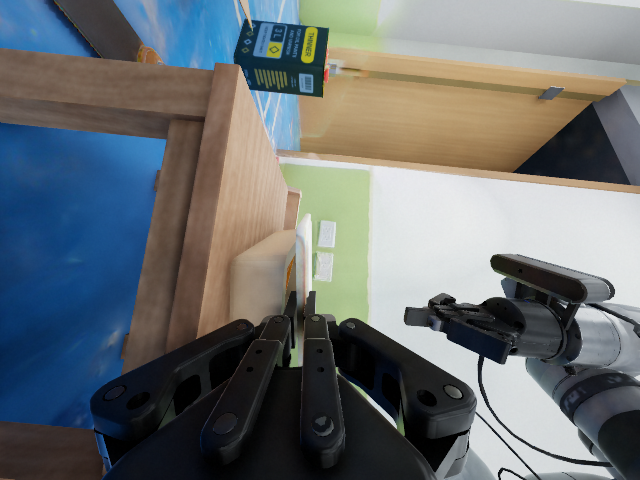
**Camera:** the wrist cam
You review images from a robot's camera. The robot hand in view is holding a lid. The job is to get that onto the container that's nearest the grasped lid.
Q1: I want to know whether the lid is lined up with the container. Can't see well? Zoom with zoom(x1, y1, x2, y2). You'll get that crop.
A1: zoom(130, 120, 490, 480)
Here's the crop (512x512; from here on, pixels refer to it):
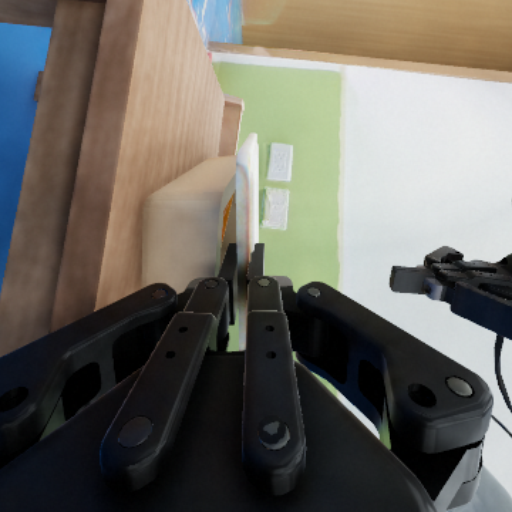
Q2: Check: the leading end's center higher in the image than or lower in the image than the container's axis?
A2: higher
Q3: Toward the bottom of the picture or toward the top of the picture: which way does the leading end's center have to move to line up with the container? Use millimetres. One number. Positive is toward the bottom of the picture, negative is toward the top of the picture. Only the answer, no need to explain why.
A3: 14
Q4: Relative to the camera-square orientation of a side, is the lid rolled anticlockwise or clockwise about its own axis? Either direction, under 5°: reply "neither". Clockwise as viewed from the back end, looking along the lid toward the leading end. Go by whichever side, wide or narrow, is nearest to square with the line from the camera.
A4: anticlockwise
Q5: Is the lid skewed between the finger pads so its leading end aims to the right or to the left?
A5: left
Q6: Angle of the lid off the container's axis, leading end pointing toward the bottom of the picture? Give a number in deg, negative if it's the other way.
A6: 6
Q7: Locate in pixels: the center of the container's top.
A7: (234, 236)
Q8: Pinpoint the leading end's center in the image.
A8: (247, 218)
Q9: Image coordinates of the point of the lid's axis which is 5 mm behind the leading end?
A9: (253, 218)
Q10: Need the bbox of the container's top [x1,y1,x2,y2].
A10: [205, 151, 249, 399]
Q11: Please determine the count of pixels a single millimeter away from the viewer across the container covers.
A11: 0.1
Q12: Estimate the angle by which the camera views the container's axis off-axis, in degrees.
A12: 85°
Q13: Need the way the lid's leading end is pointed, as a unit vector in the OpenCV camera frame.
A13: [-1.00, 0.00, -0.03]
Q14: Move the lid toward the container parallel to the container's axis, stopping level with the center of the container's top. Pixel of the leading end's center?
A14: (235, 217)
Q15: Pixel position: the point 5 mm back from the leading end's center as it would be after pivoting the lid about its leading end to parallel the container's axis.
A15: (253, 219)
